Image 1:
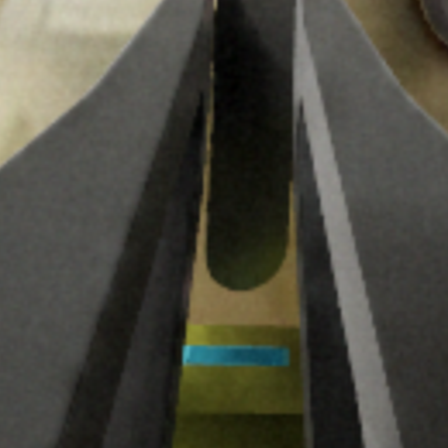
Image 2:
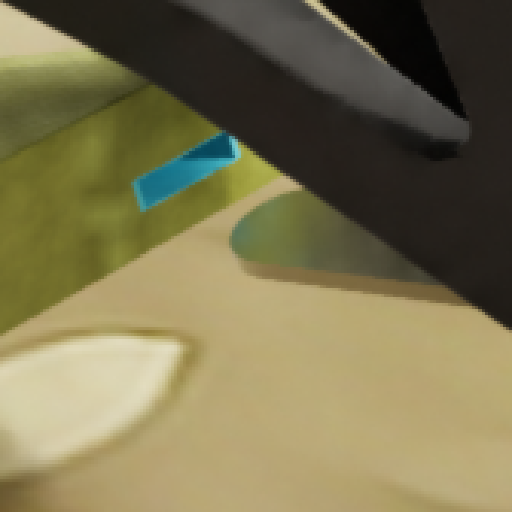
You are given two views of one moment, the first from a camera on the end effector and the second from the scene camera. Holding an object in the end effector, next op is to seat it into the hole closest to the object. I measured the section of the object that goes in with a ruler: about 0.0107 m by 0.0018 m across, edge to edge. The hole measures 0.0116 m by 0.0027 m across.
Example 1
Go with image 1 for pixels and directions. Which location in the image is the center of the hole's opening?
(235, 355)

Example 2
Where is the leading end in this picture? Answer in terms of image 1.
(244, 286)

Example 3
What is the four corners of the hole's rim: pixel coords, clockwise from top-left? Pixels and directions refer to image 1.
(189, 346), (282, 348), (282, 364), (187, 362)

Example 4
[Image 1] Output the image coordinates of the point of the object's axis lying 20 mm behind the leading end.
(251, 133)

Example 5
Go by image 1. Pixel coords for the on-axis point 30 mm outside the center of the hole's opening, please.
(247, 124)

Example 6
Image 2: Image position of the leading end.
(245, 226)

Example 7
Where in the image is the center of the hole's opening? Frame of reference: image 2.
(187, 169)

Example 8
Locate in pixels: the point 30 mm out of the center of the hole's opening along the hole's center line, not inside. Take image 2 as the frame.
(490, 165)

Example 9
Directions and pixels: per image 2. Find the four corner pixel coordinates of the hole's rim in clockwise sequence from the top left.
(137, 180), (227, 131), (235, 158), (146, 208)

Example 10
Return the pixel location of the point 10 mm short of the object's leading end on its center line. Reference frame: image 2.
(342, 237)

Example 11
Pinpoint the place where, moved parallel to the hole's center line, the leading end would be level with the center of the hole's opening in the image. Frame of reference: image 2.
(199, 225)

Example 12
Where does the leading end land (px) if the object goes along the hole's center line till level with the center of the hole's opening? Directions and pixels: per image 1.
(242, 324)

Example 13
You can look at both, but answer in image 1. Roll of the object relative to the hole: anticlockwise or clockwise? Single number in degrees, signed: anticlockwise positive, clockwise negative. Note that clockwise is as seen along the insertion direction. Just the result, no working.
13.8

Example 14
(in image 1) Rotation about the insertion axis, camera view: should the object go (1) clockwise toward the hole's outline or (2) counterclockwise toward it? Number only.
1

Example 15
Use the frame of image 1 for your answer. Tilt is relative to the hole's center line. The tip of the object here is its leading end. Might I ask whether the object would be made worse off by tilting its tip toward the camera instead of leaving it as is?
Yes

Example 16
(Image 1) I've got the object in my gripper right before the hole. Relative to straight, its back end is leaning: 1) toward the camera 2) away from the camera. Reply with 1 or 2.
2

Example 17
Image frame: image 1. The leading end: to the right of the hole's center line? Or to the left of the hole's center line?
right

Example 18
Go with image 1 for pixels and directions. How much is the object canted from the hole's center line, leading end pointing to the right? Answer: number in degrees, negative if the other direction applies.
0.2

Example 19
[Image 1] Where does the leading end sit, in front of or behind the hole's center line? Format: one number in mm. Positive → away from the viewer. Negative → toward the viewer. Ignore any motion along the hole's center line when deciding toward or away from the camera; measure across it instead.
5.3

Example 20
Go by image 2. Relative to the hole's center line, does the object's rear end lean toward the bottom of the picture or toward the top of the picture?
down

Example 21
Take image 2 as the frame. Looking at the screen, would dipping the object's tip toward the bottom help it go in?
Yes
